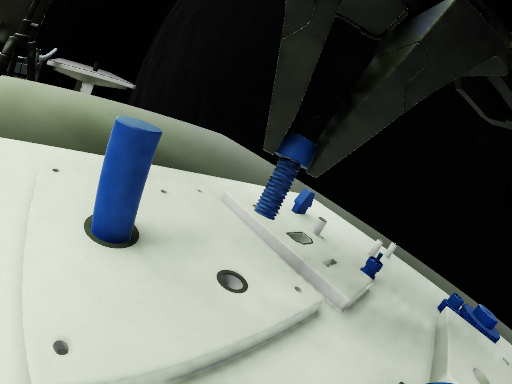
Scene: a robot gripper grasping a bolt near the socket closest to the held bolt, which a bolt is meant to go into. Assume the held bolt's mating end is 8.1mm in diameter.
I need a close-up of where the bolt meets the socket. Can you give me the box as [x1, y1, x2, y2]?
[140, 110, 330, 300]
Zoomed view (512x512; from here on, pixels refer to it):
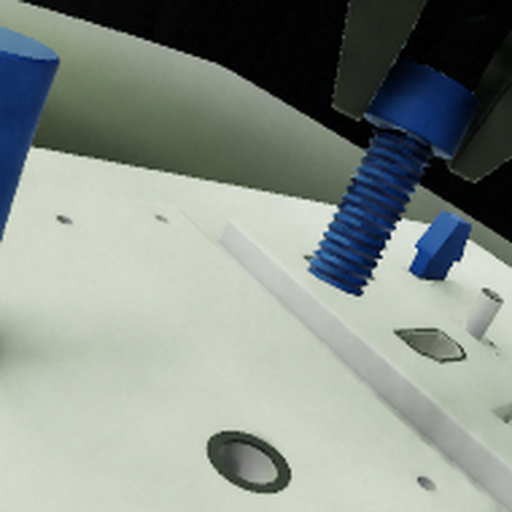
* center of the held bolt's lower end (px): (333, 281)
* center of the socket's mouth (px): (249, 461)
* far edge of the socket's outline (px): (257, 445)
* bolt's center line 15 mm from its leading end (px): (388, 175)
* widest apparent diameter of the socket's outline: 63 px
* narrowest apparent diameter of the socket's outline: 37 px
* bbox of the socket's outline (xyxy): [219, 439, 278, 483]
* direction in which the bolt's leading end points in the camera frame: [-0.45, 0.89, 0.07]
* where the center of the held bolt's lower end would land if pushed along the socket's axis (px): (247, 446)
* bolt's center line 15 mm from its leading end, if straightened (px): (387, 176)

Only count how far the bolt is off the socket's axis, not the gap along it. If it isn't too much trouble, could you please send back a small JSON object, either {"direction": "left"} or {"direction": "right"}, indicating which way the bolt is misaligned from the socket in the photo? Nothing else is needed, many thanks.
{"direction": "left"}

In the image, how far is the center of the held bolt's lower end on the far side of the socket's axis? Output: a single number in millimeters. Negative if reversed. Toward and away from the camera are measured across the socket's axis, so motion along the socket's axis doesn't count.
3.1

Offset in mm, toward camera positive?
-3.1 mm

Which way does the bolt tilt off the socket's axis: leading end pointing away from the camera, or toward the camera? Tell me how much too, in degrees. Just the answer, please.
11° toward

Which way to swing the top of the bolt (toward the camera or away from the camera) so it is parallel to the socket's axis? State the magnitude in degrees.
11° toward
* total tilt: 11°
